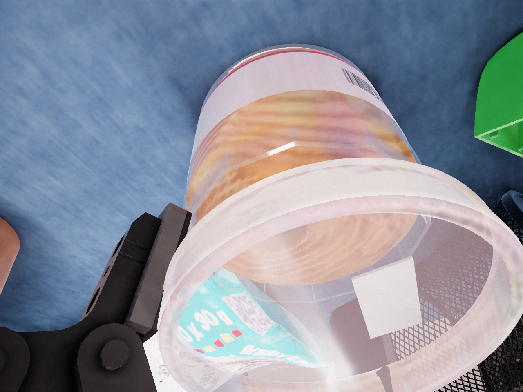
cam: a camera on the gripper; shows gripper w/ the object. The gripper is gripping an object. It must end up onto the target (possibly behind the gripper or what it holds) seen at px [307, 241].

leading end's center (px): [330, 301]
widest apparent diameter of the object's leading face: 342 px
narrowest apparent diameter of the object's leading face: 217 px
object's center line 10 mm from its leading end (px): [341, 336]
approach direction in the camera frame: [-0.04, -0.68, 0.74]
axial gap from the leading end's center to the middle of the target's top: 24.5 mm
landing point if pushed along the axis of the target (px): [316, 231]
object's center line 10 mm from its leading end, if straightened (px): [338, 339]
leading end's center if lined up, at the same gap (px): [319, 311]
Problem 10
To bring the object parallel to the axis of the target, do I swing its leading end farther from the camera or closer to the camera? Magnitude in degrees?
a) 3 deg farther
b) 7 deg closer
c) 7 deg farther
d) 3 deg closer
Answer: b
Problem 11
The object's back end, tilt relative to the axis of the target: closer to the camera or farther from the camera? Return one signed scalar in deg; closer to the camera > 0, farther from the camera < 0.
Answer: 7
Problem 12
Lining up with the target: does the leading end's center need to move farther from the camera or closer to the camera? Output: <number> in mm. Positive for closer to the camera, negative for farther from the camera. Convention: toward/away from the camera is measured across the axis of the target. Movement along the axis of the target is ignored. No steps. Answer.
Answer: -4.1
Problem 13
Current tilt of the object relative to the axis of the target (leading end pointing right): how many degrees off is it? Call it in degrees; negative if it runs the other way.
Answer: -4
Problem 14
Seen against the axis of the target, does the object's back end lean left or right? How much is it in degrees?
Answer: right, 4 deg
